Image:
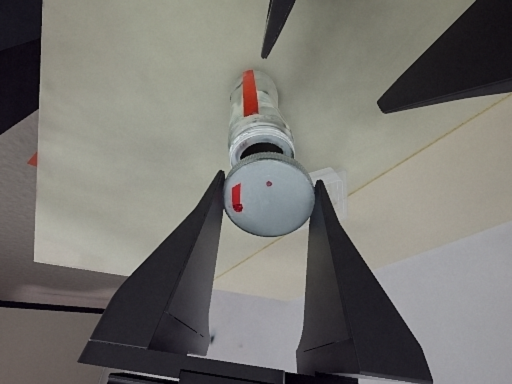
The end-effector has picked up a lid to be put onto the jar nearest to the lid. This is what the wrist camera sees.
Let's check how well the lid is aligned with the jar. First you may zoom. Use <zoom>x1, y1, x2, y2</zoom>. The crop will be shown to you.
<zoom>200, 100, 350, 250</zoom>
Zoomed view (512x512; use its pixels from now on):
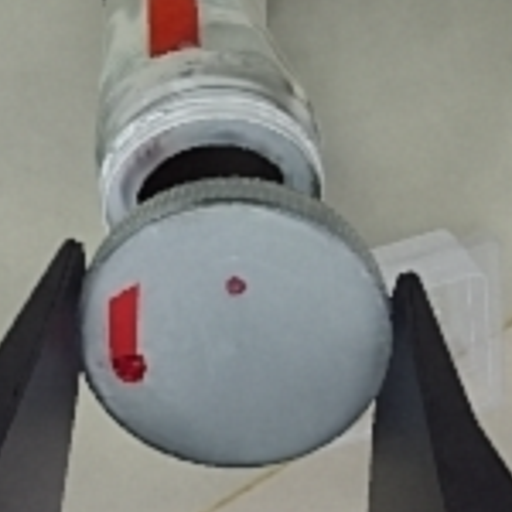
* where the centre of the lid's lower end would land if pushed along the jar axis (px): (217, 213)
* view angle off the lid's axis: 30.8°
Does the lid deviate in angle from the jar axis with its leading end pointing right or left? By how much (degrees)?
right, 6.1°
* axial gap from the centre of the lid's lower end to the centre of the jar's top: 29.1 mm
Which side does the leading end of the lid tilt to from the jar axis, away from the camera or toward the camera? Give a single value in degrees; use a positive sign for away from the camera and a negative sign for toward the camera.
18.3
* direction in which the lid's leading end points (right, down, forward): [0.09, -0.50, 0.86]
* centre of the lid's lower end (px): (232, 319)
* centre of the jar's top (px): (213, 212)
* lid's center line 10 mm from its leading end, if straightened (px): (238, 364)
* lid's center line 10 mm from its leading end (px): (230, 350)
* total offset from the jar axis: 0.9 mm
